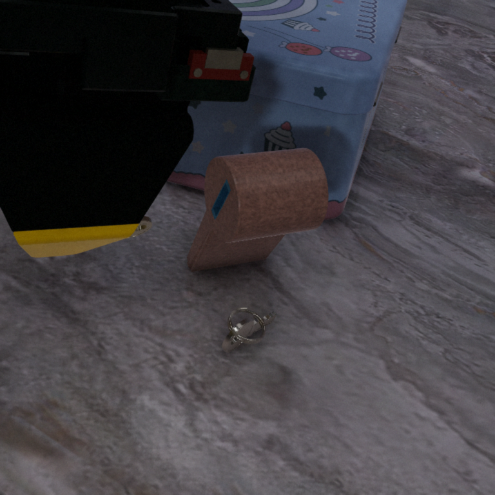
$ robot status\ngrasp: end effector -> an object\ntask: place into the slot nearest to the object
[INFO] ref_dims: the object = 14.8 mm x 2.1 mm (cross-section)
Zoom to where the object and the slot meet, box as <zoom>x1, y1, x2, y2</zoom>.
<zoom>130, 150, 270, 290</zoom>
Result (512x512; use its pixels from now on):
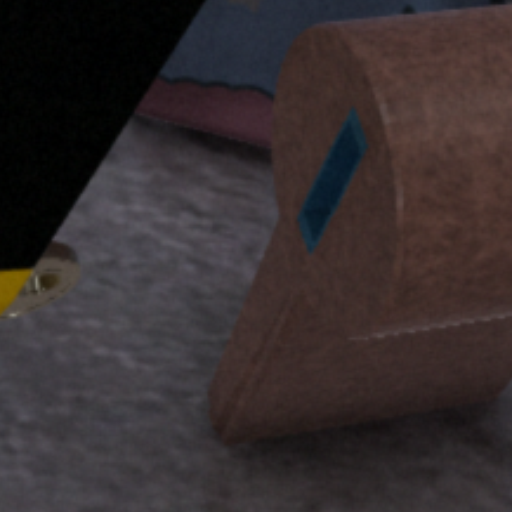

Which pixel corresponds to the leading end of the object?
(79, 262)

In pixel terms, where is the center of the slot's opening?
(331, 183)

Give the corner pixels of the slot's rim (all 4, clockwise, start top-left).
(348, 119), (361, 154), (314, 244), (302, 210)

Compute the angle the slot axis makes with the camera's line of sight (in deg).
68°

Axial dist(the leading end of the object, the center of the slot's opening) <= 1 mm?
No

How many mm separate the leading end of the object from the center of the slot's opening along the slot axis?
25.0 mm

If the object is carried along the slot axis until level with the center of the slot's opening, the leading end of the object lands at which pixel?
(322, 229)

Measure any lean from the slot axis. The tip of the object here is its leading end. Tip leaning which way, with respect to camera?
Toward the camera.

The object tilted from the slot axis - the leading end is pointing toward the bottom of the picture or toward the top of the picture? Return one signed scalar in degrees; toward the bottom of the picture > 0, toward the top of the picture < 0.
-8

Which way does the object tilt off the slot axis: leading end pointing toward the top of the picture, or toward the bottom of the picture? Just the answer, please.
Up

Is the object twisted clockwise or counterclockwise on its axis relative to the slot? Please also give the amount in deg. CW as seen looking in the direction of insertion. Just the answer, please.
Clockwise, 6°

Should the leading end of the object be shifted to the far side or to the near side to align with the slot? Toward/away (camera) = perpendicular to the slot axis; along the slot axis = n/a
Near side

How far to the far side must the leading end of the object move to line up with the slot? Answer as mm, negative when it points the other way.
-3.8

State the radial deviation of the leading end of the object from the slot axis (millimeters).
5.8 mm
